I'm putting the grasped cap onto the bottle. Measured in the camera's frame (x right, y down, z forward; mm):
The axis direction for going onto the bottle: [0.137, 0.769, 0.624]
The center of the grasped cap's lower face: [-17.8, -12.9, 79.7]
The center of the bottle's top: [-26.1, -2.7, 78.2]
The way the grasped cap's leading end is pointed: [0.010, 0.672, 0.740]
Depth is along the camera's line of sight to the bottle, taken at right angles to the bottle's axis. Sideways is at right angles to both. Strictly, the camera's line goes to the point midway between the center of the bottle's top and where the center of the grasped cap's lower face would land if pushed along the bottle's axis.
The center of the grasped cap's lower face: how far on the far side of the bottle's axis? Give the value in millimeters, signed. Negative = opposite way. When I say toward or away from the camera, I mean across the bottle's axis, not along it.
3.5
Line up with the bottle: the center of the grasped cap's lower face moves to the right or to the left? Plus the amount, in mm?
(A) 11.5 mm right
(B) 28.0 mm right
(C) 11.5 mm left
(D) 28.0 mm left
C
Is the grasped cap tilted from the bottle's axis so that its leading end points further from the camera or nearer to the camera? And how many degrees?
11° further
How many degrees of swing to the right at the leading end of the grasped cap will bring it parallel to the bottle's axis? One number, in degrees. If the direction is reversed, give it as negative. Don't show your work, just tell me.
3
